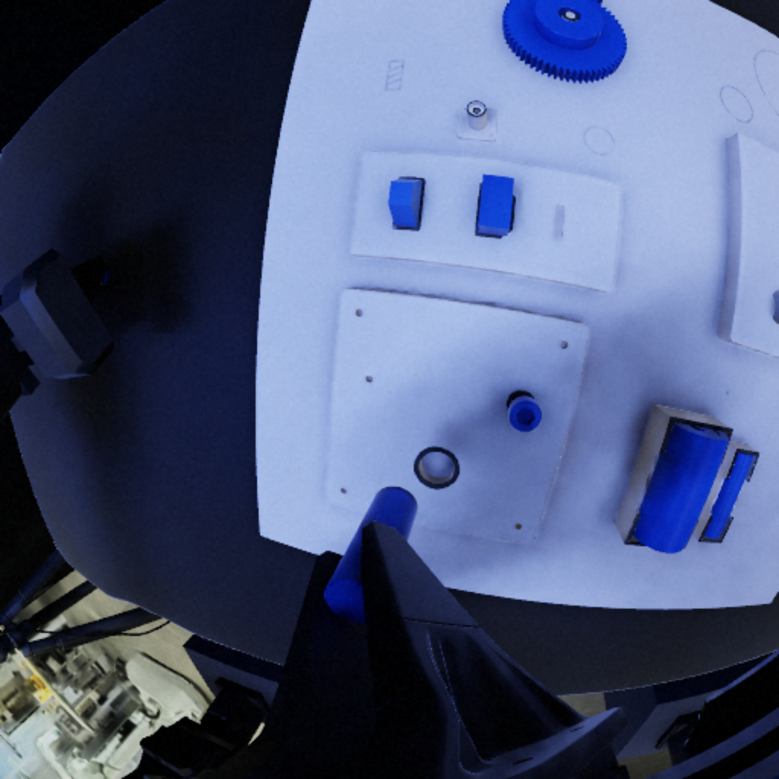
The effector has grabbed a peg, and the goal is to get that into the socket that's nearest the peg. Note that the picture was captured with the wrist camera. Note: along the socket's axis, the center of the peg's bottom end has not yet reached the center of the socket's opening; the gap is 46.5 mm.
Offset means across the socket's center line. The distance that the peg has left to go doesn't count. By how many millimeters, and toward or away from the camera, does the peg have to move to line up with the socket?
3.4 mm away from the camera.

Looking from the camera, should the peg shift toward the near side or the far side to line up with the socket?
Far side

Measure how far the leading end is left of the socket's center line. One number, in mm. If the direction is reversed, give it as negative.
+10.3
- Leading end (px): [395, 504]
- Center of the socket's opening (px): [436, 468]
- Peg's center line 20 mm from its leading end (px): [381, 537]
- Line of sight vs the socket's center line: 26 degrees
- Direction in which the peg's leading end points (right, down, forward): [0.23, -0.25, 0.94]
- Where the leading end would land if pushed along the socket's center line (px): [418, 454]
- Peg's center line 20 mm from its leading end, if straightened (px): [381, 536]
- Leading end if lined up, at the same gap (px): [419, 522]
